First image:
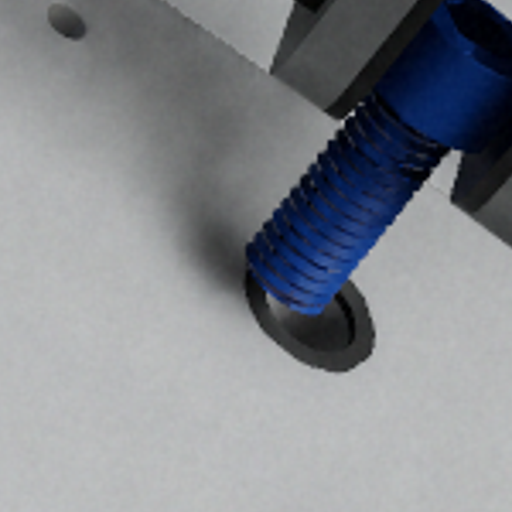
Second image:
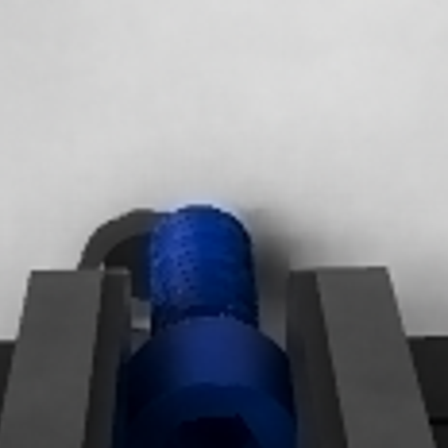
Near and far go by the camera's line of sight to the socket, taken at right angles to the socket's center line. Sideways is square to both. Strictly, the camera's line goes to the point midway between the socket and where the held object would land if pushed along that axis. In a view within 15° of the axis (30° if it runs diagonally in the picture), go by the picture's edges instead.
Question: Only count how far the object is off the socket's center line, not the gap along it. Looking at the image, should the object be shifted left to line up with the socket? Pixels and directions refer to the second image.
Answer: Yes
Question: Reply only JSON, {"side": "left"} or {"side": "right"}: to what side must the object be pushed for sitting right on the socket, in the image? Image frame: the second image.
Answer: {"side": "left"}
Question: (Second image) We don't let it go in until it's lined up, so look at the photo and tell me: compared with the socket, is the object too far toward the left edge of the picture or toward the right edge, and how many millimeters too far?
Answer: Toward the right edge, 4.2 mm
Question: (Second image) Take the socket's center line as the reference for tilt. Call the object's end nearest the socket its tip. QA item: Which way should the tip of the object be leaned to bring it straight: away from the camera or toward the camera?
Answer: The tip should be leaned 16° away from the camera.
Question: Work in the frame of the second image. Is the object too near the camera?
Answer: Yes
